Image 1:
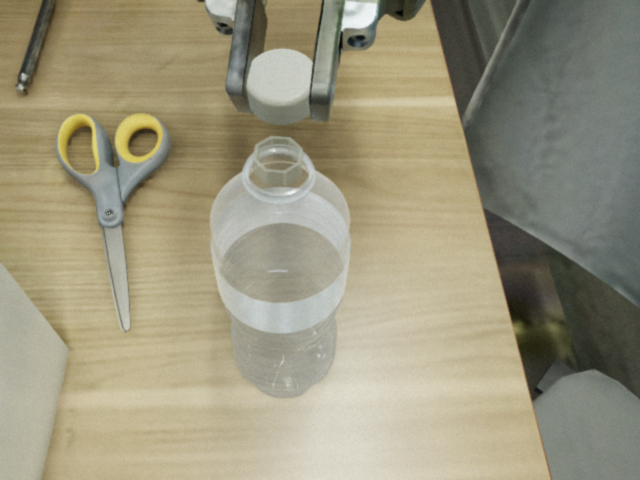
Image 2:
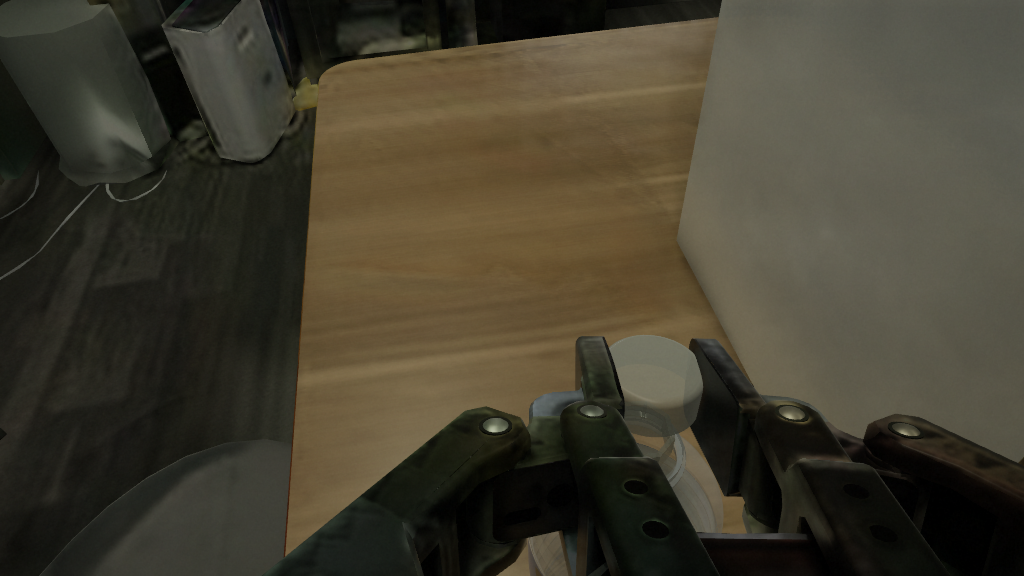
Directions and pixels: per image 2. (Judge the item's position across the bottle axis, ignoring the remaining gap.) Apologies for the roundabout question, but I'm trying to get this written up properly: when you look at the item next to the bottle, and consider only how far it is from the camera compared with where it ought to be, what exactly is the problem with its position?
It's too close to the camera

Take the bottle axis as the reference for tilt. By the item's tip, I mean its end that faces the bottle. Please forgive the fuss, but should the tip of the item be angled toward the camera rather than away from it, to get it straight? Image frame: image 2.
No

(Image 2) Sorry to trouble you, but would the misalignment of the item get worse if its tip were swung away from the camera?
No
